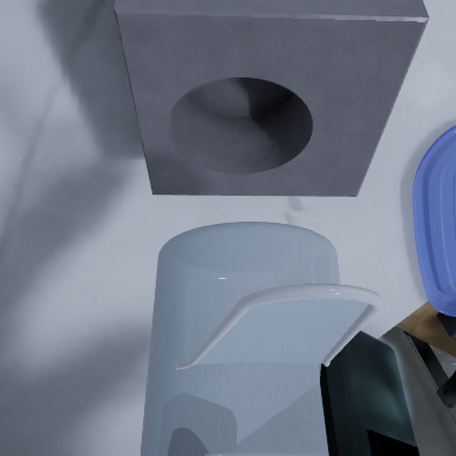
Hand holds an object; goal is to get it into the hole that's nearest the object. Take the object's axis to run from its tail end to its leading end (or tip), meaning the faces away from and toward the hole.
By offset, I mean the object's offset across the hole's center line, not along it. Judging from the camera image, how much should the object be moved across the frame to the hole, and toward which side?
1.6 mm toward the left
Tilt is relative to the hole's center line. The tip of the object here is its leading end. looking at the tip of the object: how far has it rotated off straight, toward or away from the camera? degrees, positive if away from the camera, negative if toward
-9.2°
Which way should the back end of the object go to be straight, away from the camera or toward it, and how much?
Toward the camera, 9.2 degrees.
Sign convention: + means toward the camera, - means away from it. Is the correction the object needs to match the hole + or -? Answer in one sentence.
The correction is -.
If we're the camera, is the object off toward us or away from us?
toward us
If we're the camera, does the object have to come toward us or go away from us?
away from us
